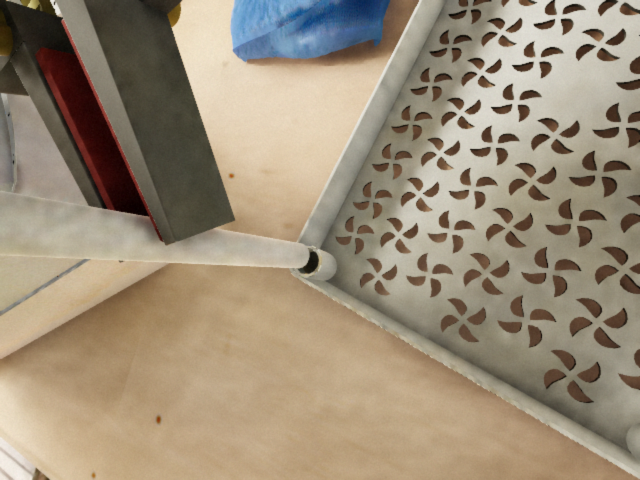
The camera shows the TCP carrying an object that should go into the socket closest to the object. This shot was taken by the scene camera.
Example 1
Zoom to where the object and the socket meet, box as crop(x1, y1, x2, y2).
crop(260, 200, 360, 300)
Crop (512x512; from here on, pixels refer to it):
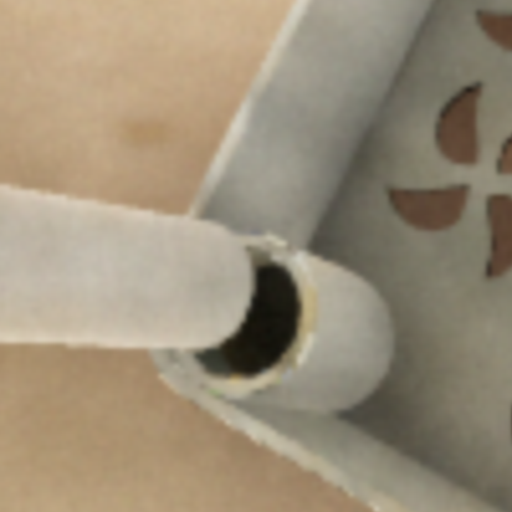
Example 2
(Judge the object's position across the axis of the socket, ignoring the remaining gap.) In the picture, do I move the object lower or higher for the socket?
Move it lower in the picture.
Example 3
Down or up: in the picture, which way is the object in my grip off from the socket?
up
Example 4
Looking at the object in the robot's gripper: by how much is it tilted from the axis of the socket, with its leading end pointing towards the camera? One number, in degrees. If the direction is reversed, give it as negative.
+7
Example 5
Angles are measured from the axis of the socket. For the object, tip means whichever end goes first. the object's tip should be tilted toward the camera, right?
no
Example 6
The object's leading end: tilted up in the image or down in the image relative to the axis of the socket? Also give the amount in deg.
Up, 7 deg
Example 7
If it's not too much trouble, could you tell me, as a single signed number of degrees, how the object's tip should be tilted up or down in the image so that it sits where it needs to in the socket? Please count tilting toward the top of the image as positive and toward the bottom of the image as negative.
-7°
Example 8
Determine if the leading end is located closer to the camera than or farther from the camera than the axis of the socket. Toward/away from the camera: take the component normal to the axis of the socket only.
Farther
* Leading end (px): (200, 285)
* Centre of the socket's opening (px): (238, 313)
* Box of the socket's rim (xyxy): [179, 249, 298, 377]
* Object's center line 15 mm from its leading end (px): (105, 274)
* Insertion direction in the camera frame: [0.35, 0.19, 0.92]
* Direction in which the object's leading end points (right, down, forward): [0.49, 0.11, 0.86]
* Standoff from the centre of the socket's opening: 3 mm
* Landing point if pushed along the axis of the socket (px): (214, 289)
